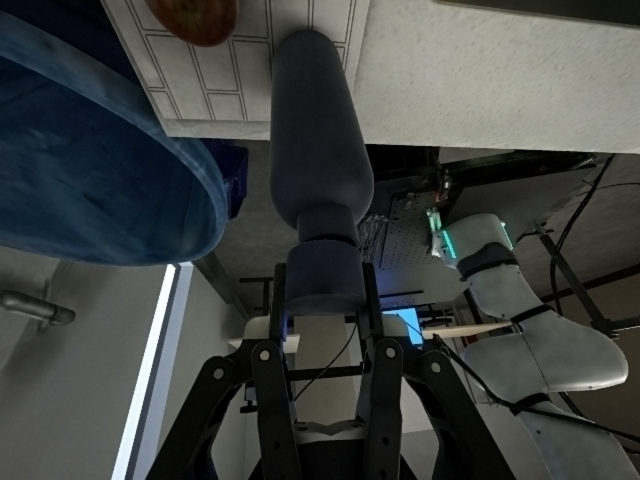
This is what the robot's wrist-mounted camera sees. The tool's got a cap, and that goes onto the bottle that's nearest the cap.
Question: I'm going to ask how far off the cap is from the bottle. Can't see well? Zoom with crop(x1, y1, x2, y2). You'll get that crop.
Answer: crop(260, 200, 400, 340)
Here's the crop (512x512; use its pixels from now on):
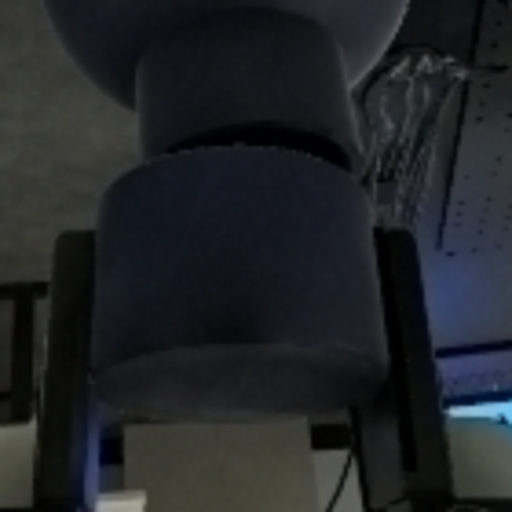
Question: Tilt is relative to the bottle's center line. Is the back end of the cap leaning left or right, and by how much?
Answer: Left, 3.9°
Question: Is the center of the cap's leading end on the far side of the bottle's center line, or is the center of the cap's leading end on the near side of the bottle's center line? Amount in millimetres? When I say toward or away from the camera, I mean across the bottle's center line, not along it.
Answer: Near side, 3.7 mm
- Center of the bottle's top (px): (252, 181)
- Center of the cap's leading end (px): (232, 213)
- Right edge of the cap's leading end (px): (369, 206)
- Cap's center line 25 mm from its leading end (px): (237, 372)
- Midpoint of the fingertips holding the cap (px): (232, 239)
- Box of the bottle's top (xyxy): [140, 120, 364, 229]
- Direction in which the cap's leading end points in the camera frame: [-0.02, -0.86, 0.52]
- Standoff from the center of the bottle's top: 7.1 mm
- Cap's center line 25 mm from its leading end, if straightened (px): (249, 372)
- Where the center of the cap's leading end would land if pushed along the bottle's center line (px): (228, 173)
